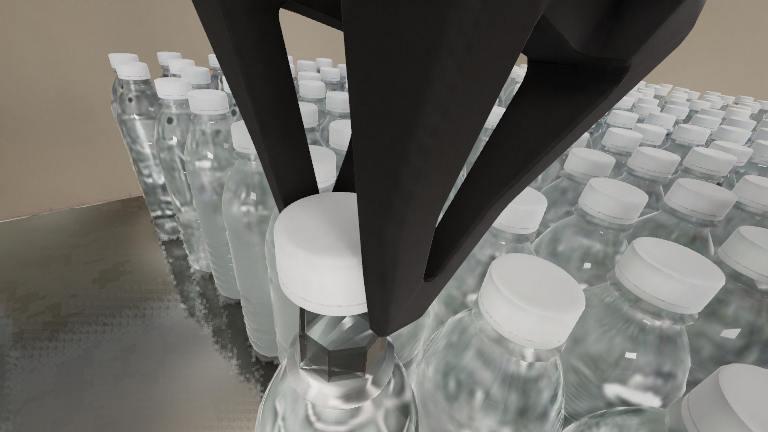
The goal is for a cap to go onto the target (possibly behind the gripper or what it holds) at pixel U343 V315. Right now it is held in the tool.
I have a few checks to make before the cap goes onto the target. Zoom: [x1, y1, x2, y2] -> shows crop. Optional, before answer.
[210, 160, 450, 400]
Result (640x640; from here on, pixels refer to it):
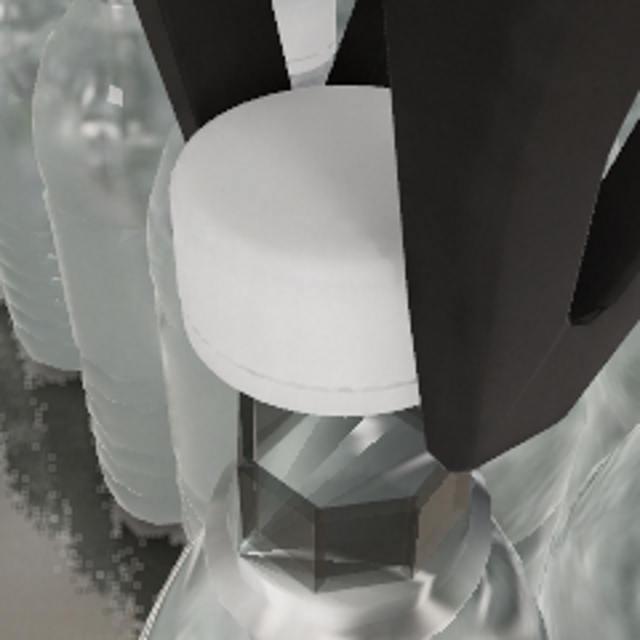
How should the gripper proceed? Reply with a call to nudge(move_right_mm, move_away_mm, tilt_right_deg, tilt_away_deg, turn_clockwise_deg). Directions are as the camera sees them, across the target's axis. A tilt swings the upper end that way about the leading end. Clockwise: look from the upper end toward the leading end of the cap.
nudge(0.7, -1.7, 0, -1, 0)
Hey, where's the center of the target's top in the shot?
[355, 414]
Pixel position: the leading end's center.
[351, 293]
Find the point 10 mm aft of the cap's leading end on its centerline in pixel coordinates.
[354, 201]
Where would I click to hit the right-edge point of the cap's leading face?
[509, 295]
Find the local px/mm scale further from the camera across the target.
8.4
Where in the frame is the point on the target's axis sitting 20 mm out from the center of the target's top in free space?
[361, 252]
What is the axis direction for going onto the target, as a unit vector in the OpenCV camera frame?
[-0.09, 0.85, 0.53]
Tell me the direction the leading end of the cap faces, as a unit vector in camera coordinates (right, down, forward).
[-0.09, 0.86, 0.51]
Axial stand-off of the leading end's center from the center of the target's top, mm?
13.9 mm
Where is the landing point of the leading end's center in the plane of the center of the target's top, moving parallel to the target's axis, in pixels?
[348, 400]
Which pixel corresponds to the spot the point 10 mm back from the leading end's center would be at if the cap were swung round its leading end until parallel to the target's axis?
[354, 202]
